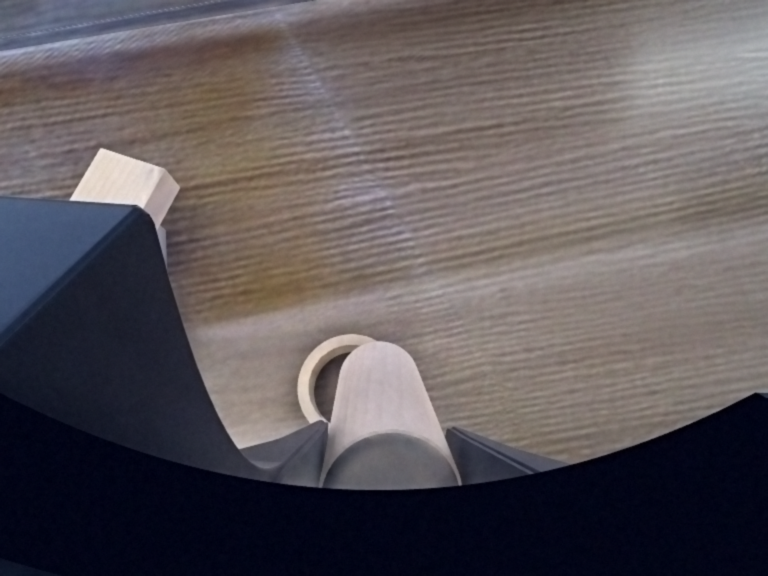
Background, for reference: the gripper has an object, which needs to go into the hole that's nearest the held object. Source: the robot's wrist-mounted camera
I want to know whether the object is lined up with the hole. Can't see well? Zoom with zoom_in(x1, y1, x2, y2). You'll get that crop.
zoom_in(100, 120, 530, 550)
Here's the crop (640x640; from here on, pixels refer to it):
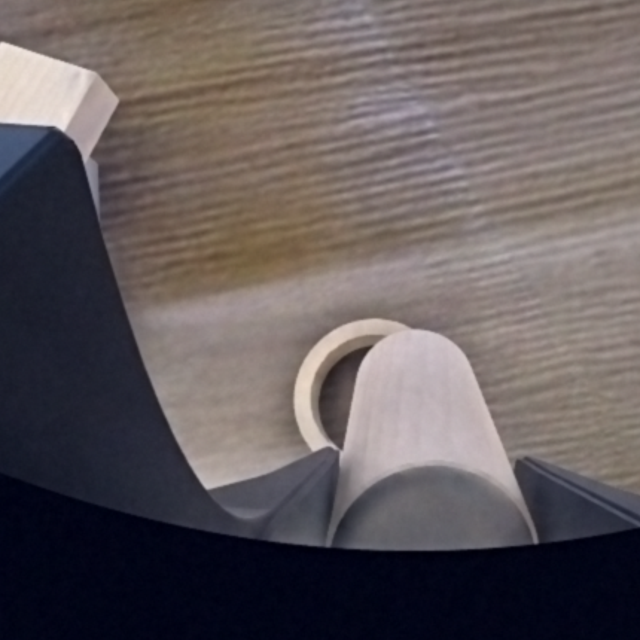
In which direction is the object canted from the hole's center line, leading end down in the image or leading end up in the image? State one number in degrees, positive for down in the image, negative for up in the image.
-23
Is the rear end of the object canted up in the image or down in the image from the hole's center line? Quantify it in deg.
Down, 23°
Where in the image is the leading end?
(415,388)
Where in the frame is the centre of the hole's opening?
(372,395)
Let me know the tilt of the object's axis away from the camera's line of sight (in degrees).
16°
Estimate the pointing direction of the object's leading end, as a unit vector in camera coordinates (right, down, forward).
[-0.03, -0.10, 0.99]
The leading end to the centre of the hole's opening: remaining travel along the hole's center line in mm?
Unclear from nearly end-on: about 3 to 26 mm. A look from the side would help.
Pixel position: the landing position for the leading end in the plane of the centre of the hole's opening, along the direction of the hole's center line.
(416,392)
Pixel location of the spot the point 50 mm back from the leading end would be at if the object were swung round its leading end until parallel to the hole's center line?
(409,352)
